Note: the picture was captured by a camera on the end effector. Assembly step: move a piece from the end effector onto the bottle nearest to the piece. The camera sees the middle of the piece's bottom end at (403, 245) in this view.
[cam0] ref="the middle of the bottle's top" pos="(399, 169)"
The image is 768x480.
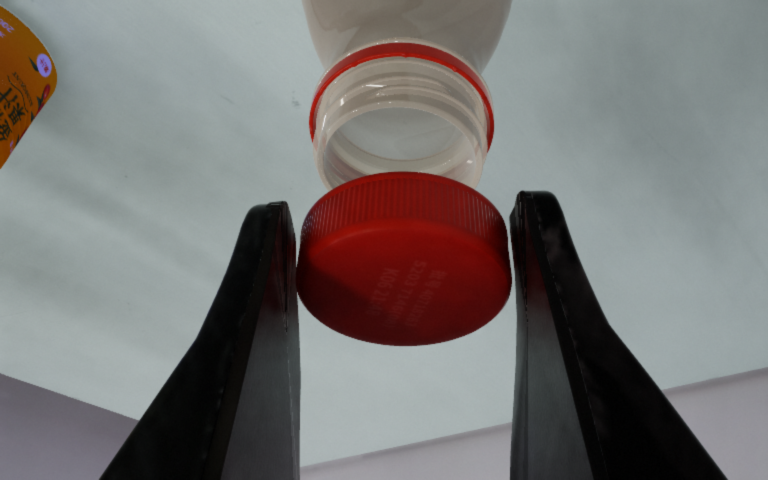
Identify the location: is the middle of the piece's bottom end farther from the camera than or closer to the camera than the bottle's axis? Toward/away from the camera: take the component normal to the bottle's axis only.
Farther

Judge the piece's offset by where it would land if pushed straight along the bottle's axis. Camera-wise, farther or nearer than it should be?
Farther

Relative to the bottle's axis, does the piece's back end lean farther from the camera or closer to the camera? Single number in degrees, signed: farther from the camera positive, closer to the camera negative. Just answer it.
-1

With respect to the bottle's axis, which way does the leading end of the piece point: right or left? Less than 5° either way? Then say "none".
none

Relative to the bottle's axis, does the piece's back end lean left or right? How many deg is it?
Right, 1°

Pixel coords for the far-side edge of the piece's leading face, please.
(400, 301)

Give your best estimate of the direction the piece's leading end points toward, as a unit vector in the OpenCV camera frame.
[0.03, -0.77, 0.64]

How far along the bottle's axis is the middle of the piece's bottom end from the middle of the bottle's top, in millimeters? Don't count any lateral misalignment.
15.5 mm

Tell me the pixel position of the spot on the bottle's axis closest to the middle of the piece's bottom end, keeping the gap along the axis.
(396, 227)

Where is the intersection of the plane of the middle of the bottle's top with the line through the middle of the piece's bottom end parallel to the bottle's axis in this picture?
(405, 188)

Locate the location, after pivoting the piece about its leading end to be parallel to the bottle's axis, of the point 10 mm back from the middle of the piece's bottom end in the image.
(401, 288)

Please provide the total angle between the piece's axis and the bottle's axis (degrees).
2°
